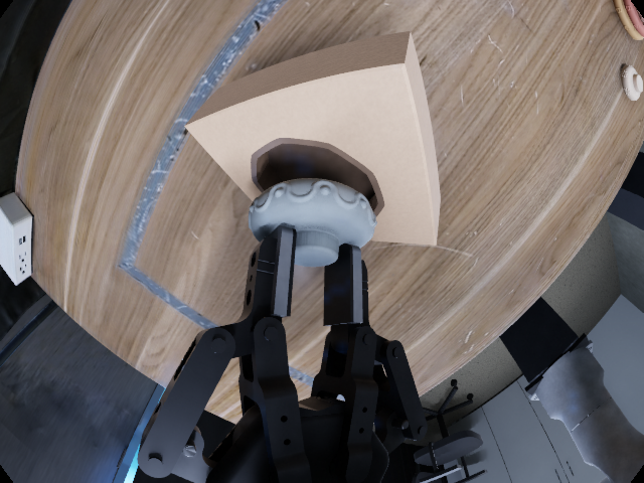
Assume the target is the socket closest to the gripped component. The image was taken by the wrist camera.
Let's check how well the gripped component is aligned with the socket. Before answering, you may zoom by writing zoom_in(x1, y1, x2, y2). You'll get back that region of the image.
zoom_in(190, 40, 470, 320)
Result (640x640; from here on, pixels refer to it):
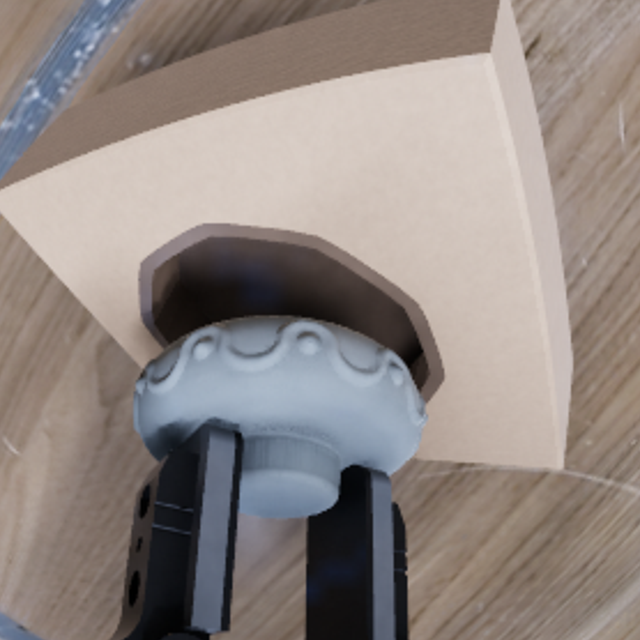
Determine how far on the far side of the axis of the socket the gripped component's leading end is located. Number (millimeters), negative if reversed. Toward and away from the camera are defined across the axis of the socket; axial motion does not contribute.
0.3
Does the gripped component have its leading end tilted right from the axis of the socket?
no
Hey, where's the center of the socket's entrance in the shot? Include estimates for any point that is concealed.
[283, 345]
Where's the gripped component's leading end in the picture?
[280, 387]
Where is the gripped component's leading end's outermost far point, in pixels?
[259, 440]
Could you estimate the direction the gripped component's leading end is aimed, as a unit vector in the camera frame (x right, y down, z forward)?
[0.02, -0.91, 0.40]
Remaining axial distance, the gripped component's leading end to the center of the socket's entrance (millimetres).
10.4 mm
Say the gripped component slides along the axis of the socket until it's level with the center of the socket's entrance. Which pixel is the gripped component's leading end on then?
[294, 350]
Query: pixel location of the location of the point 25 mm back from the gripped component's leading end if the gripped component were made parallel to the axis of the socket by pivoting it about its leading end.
[241, 487]
